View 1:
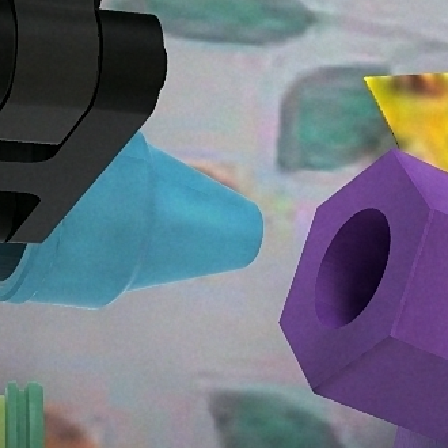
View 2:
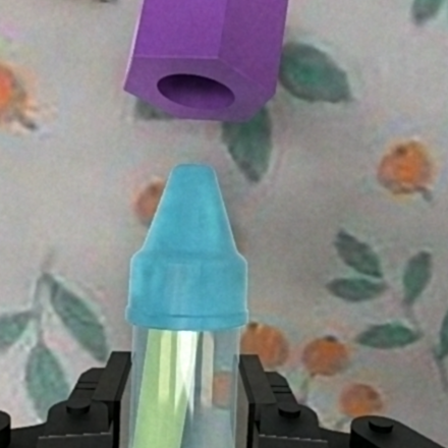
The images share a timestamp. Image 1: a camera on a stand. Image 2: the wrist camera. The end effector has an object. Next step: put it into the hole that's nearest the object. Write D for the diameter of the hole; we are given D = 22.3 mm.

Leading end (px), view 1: (250, 235)
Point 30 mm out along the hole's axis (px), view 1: (206, 206)
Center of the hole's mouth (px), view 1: (351, 268)
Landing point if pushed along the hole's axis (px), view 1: (354, 279)
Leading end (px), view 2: (193, 166)
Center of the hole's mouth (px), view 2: (196, 92)
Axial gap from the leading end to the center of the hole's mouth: 21.5 mm
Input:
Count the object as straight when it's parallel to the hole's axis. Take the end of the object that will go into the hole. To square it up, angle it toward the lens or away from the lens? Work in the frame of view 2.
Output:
Away from the lens
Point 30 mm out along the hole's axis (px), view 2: (178, 194)
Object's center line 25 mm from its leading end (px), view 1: (111, 213)
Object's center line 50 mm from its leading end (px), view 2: (185, 349)
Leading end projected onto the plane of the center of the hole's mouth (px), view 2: (205, 94)
